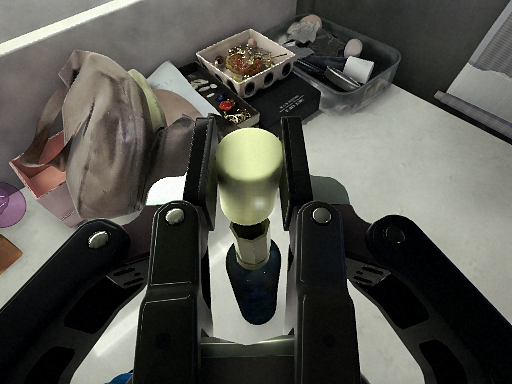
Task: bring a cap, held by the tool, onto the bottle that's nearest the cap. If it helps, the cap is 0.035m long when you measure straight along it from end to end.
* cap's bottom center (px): x=248, y=201
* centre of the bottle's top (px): x=249, y=224
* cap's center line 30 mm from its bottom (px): x=247, y=161
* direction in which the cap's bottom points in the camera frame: [-0.02, 0.52, 0.85]
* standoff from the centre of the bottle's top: 1.78 cm
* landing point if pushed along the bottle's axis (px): x=250, y=219

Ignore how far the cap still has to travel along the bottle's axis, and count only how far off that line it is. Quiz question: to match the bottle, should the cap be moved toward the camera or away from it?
Toward it

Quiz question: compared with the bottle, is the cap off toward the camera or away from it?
Away from it

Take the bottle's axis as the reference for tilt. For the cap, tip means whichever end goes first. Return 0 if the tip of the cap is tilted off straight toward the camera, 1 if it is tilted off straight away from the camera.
1

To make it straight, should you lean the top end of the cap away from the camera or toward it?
away

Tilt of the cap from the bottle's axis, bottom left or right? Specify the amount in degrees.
left, 4°

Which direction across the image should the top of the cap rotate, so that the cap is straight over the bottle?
Left
